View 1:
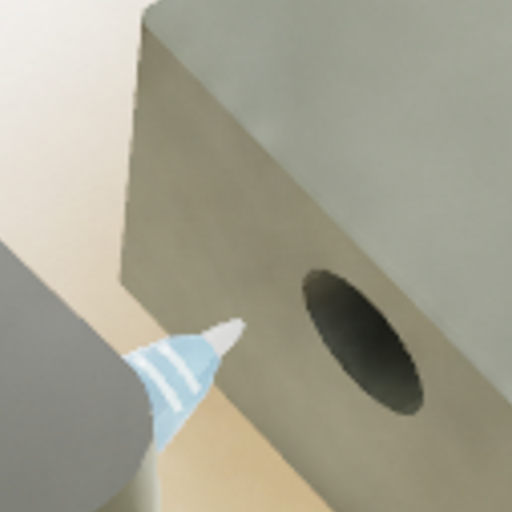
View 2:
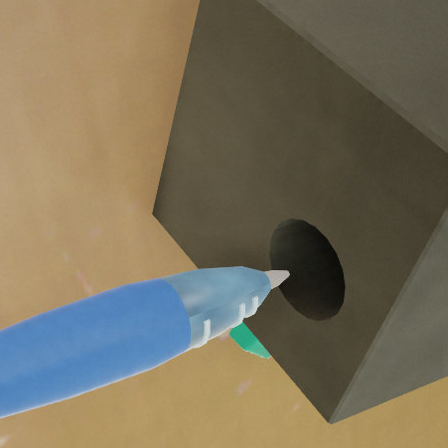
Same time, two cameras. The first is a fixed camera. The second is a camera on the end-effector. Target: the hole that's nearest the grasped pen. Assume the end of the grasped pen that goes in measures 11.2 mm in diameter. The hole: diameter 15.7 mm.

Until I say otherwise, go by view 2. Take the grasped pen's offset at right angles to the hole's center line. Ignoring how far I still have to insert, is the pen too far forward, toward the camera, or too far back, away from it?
It's too far forward.
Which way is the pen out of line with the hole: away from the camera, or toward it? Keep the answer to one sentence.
It is out of line toward the camera.
